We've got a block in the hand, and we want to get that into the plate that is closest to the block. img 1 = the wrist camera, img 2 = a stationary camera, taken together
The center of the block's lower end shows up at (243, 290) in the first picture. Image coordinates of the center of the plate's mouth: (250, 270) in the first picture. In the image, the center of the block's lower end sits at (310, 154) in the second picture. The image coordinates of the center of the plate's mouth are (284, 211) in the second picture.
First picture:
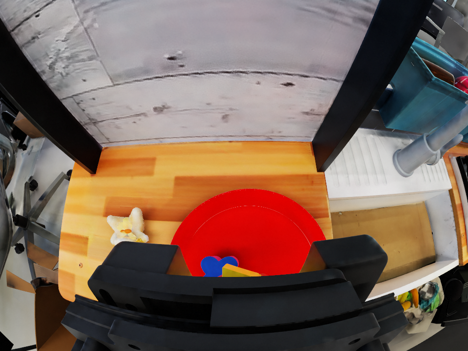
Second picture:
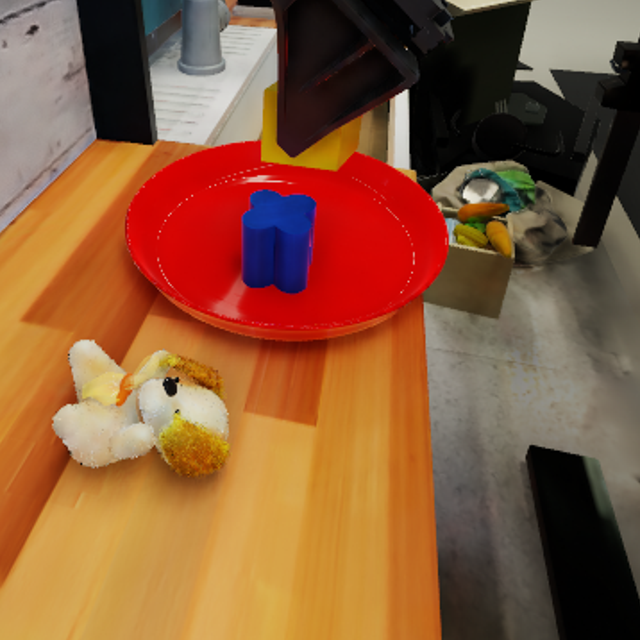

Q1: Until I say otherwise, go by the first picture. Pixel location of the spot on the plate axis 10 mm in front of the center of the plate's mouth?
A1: (251, 271)

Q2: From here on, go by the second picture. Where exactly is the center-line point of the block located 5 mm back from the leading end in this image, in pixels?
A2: (311, 146)

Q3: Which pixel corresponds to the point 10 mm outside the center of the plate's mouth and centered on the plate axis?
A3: (285, 196)

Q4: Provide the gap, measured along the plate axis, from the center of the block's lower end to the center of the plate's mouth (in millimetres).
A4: 44.3 mm

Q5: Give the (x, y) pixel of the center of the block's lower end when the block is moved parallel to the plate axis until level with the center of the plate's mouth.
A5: (305, 224)

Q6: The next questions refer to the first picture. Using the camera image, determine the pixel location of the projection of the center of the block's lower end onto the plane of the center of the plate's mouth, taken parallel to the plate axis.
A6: (241, 283)

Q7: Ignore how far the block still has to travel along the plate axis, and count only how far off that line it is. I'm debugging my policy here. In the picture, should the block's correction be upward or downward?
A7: Upward

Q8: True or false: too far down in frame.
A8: True

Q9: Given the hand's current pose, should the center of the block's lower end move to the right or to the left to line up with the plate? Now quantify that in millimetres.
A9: right, 9.4 mm

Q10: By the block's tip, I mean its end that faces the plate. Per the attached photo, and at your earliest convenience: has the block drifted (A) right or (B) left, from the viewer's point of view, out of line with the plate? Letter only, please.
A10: B

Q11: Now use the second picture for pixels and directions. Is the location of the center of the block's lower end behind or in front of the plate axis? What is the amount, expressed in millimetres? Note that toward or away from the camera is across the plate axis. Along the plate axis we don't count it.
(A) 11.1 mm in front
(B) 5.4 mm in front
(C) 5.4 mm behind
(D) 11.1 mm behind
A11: A
